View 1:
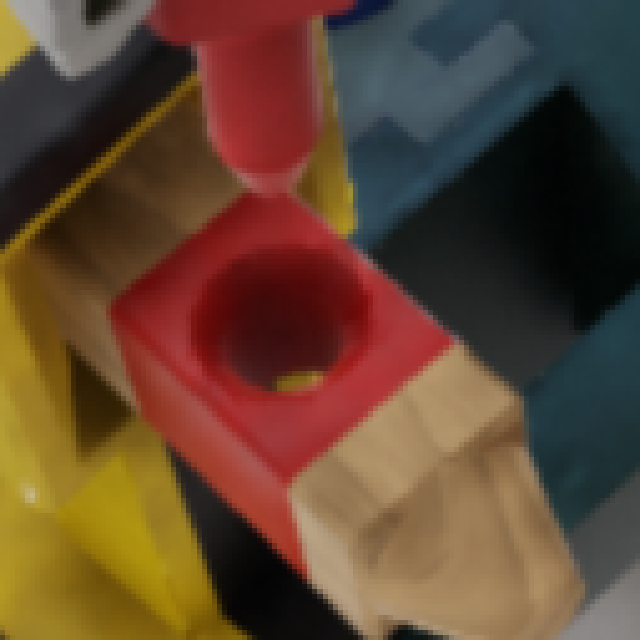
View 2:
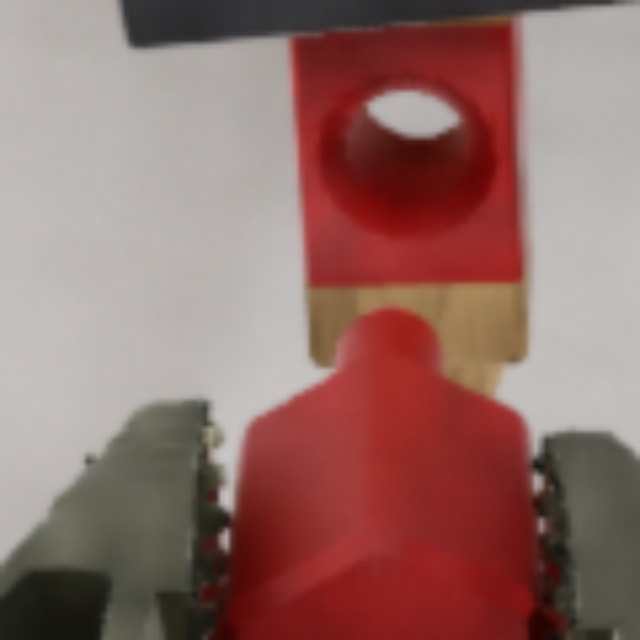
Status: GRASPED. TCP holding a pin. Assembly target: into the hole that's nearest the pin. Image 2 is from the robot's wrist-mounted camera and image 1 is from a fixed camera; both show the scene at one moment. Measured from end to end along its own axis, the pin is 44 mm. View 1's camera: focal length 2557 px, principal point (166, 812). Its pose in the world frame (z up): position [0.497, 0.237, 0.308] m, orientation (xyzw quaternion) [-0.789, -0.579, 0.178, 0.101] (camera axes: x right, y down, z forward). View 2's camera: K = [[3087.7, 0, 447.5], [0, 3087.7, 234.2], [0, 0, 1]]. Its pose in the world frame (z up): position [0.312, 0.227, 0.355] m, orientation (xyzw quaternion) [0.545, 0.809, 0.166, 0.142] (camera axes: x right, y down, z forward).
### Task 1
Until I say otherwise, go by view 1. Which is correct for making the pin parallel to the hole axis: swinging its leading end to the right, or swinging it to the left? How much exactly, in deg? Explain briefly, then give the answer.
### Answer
Leading end at (273, 178)
10 mm back along its center line: (258, 70)
If it were straight, that would be at (251, 77)
The difference has a component of 8.4 px to the right
At about 17.07 px/mm, that's 8.4 / 17.07 = 0.5 mm
Its tail end leans asin(0.5 / 10) = 3° that way, so its leading end points to the left
Final answer: Right, 3°
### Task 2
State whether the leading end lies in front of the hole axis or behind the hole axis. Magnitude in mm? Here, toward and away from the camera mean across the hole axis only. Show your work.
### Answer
View 1: leading end at (273, 178), hole at (279, 322)
View 2: leading end at (390, 324), hole at (406, 157)
Let g be the gap along the axis, d the offset away from view 1's camera, and s the offset to the right in view 1
s ≈ 1.6 mm
In view 1 it looks 8.6 mm out along the axis: 0.55 g + 0.84 d - 0.01 s = 8.6
In view 2 it looks 10.9 mm out along the axis: 0.41 g - 0.86 d + 0.3 s = 10.9
Solving: g = 19.8 mm, d = -2.7 mm
Final answer: In front, 2.7 mm
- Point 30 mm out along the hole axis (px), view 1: (217, 47)
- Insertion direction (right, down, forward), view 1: [0.16, 0.37, 0.92]
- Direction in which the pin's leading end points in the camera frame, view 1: [0.12, 0.41, 0.90]
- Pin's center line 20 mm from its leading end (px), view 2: (388, 472)
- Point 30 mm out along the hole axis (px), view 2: (376, 352)
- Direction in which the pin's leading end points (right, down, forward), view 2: [-0.01, -0.41, 0.91]
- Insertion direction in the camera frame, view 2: [0.05, -0.42, 0.90]
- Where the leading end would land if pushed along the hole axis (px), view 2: (408, 198)
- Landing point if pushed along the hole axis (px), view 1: (309, 349)
